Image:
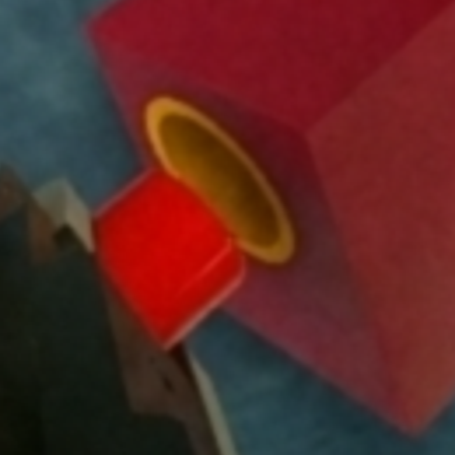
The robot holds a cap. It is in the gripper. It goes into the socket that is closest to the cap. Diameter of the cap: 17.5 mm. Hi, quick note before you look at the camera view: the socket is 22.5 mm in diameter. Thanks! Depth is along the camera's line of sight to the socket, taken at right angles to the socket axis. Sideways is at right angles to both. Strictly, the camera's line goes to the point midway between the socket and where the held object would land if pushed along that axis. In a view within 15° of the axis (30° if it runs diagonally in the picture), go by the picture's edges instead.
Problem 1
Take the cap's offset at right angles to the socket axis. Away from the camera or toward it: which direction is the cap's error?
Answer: Toward the camera.
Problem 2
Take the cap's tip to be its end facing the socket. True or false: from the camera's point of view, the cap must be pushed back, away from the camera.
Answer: True
